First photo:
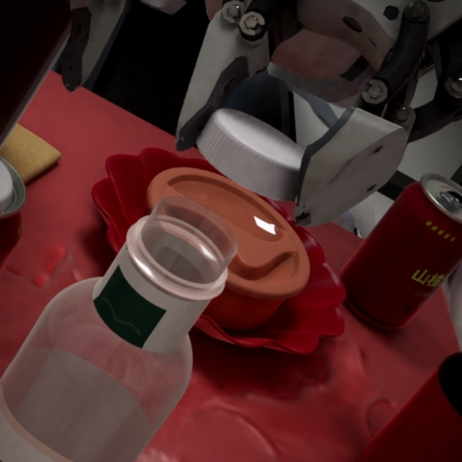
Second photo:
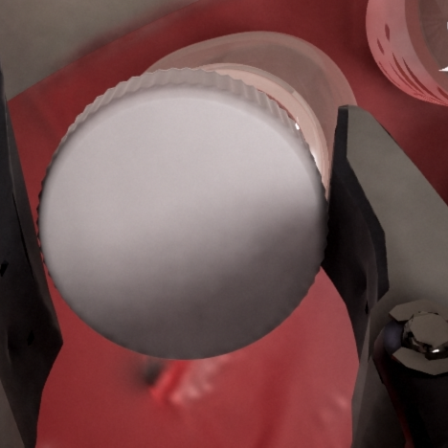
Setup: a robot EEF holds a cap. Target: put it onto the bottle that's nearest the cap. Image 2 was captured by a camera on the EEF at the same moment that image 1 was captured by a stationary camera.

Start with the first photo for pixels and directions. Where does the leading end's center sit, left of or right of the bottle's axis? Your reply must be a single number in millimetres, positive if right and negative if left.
2.8
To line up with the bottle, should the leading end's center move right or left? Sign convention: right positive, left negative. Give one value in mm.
-2.8
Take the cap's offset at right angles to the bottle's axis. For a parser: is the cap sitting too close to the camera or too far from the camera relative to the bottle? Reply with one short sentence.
It is too close to the camera.
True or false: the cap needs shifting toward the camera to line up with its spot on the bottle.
False
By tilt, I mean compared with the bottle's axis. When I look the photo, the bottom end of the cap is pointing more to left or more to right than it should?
right
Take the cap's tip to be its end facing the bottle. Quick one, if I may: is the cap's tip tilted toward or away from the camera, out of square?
Toward
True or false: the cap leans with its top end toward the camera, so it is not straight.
False
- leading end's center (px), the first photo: [246, 168]
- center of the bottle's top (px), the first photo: [182, 250]
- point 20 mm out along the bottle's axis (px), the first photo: [207, 212]
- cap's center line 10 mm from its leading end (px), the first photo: [260, 145]
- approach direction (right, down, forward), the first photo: [-0.50, 0.72, 0.49]
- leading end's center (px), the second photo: [183, 202]
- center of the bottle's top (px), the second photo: [223, 169]
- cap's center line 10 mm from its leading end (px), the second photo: [182, 223]
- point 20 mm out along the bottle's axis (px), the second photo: [215, 182]
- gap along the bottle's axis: 44.2 mm
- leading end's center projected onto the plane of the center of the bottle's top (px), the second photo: [208, 167]
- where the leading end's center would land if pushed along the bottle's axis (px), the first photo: [187, 255]
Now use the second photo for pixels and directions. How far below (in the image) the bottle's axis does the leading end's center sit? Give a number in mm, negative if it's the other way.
-0.2
